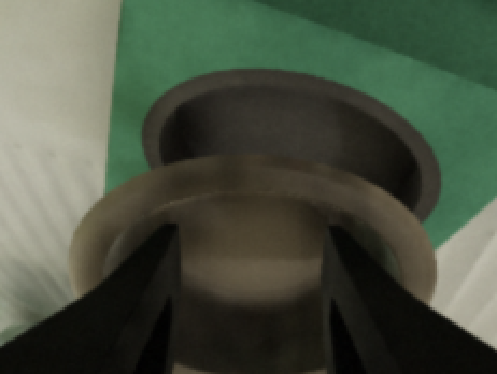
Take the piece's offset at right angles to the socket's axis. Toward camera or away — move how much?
9.6 mm toward the camera.

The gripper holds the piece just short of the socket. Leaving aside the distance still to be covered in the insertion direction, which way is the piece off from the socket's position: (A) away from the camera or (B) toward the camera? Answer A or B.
A

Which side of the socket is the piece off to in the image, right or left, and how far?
Left, 3.6 mm

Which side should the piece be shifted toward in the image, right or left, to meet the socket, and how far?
Right, 3.6 mm

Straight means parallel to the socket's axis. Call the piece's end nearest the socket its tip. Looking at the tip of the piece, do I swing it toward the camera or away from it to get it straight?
Toward

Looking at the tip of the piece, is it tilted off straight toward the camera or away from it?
Away

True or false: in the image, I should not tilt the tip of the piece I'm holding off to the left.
True

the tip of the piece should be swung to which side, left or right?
right
